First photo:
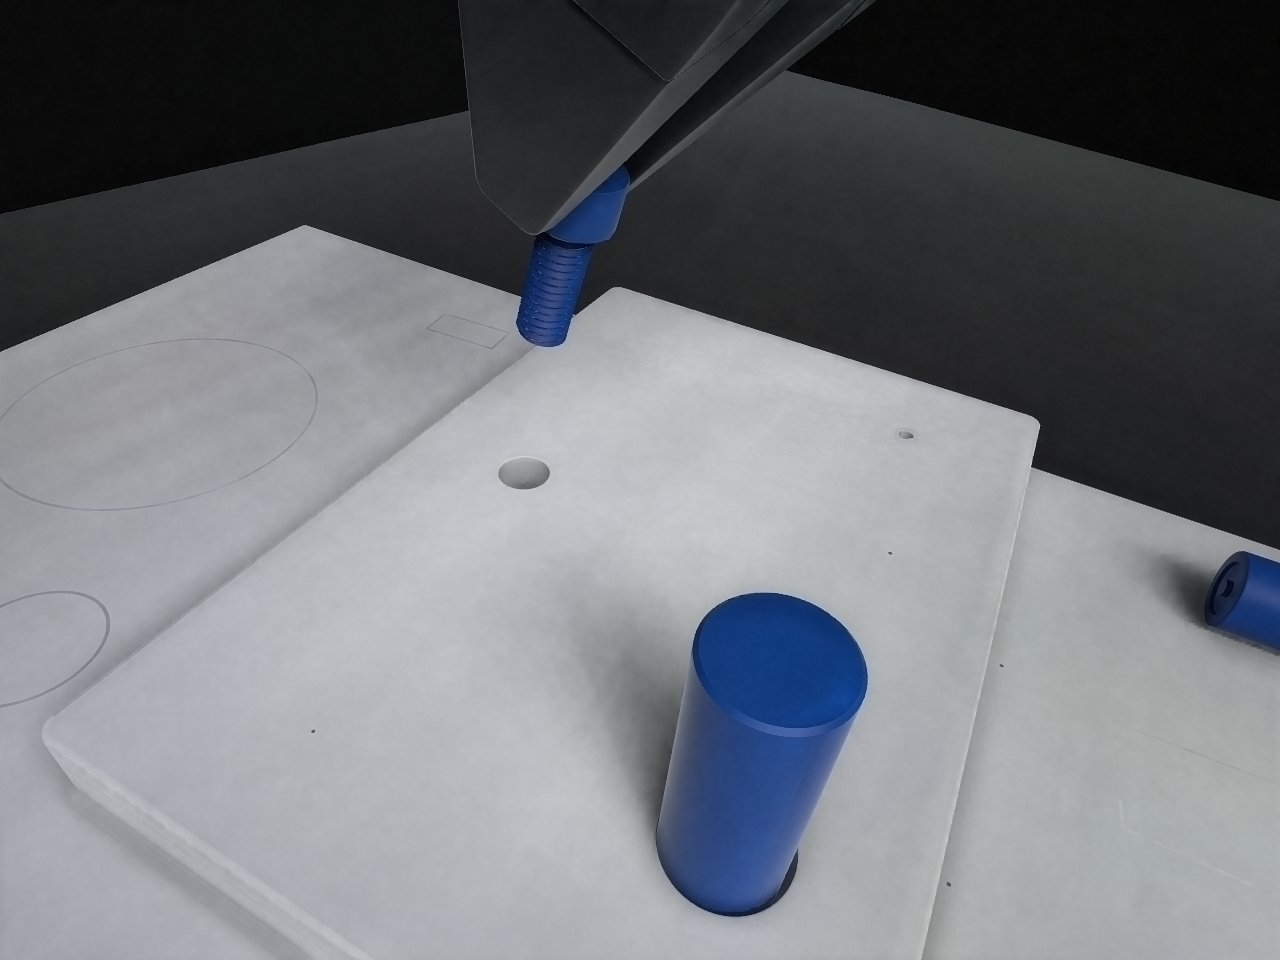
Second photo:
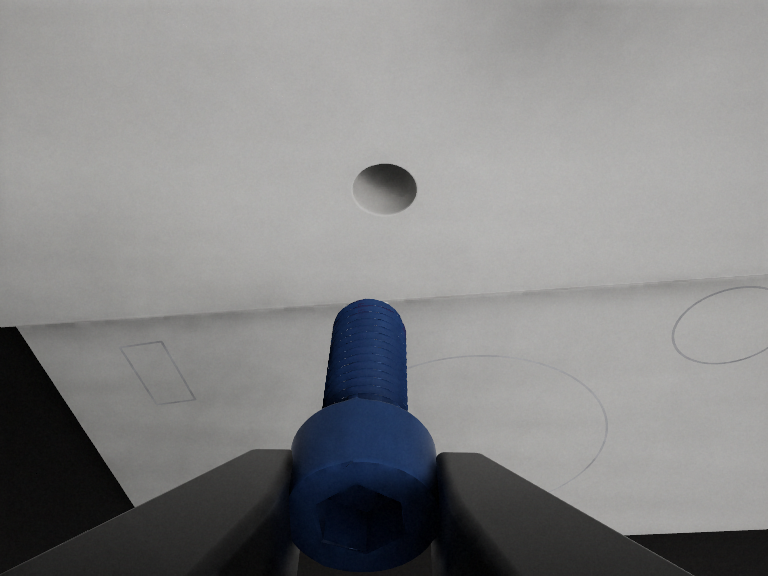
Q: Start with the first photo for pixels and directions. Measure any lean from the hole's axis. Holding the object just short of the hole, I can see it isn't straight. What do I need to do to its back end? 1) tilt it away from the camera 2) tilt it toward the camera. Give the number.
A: 1
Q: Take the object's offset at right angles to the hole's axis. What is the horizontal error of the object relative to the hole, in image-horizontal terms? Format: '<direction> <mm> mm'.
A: right 3.2 mm
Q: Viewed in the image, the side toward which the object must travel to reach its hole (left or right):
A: Left
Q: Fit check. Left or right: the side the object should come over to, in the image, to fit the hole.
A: Left
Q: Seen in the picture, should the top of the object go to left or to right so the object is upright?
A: left
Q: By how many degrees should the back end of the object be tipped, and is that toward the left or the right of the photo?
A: 11°, toward the left.
